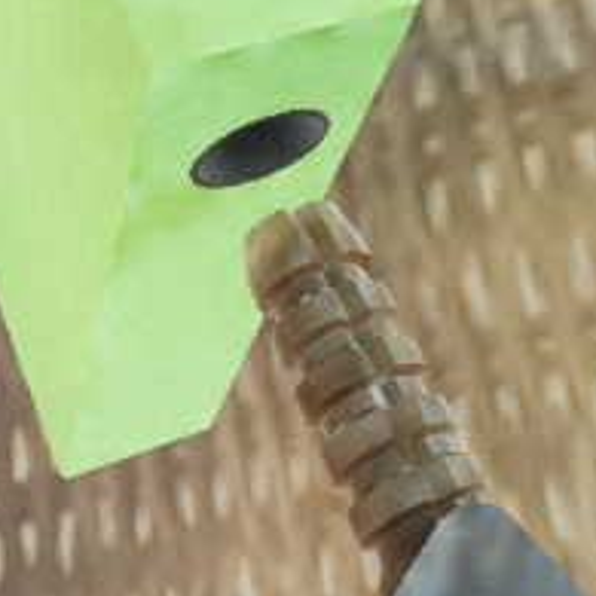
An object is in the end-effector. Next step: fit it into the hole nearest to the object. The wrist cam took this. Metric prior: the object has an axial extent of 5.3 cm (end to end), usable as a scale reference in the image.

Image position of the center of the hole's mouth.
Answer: (260,150)
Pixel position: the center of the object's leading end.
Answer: (286,225)
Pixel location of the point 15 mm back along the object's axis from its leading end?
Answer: (371,405)
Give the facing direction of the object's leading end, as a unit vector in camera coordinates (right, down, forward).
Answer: [-0.41, -0.83, 0.37]
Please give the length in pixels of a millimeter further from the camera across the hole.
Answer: 4.9
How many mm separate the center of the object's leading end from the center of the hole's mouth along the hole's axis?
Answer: 7 mm
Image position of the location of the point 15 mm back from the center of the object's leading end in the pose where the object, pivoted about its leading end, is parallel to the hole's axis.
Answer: (368,412)
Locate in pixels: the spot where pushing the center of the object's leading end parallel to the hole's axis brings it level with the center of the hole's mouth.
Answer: (249,138)
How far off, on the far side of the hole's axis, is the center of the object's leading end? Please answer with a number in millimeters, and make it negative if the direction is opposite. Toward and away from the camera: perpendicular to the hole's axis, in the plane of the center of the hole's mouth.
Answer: -3
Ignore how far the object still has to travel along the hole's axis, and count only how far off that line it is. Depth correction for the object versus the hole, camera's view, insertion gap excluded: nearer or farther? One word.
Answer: farther
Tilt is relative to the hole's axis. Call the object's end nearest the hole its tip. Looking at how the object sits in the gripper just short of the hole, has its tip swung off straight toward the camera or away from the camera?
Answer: Its tip has swung 6° away from the camera.
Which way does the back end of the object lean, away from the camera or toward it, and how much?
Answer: Toward the camera, 6 degrees.
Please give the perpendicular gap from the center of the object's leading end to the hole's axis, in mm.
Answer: 3
